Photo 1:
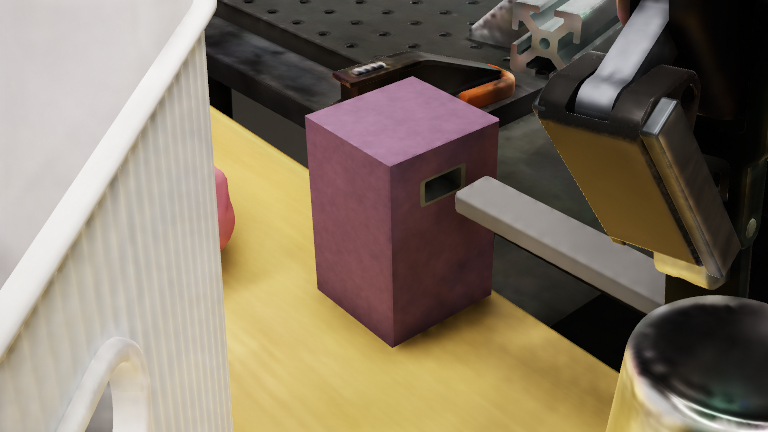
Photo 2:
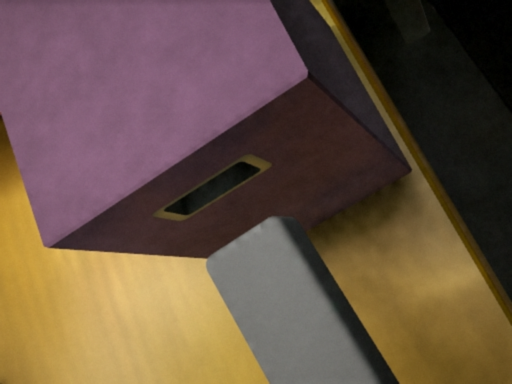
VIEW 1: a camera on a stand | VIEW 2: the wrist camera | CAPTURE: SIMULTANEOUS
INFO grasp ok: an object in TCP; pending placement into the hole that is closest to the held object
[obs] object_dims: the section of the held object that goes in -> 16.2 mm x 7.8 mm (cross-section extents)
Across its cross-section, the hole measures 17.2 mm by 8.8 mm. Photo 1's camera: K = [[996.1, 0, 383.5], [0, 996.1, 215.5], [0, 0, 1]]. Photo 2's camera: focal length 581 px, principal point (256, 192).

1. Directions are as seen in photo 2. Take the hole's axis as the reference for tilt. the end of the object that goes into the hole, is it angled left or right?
left
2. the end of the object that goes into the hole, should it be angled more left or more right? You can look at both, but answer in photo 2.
right
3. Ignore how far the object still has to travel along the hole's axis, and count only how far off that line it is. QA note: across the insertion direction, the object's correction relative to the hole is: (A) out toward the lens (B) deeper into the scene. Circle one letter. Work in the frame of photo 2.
B
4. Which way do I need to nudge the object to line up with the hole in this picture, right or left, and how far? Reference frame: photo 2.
Left, 1.9 mm
